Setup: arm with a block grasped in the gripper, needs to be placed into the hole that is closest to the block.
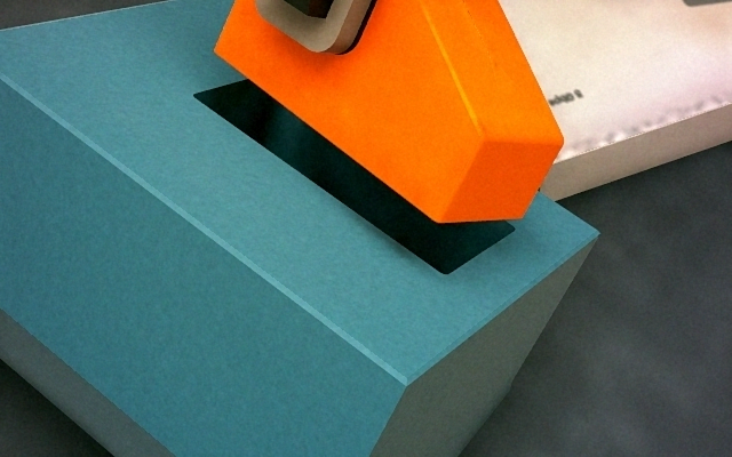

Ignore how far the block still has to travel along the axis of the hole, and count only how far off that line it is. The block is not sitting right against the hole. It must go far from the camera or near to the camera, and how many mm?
Far from the camera, by 6.9 mm.
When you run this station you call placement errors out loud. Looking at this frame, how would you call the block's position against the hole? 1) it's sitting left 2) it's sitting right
1
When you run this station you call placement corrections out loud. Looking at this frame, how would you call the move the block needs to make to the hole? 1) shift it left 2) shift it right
2
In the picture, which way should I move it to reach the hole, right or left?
right
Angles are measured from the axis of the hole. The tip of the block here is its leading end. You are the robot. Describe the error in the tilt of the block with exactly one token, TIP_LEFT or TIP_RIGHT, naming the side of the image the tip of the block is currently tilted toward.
TIP_LEFT
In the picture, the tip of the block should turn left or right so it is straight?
right
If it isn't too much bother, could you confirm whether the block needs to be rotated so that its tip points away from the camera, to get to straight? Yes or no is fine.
Yes
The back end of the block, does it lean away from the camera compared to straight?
Yes
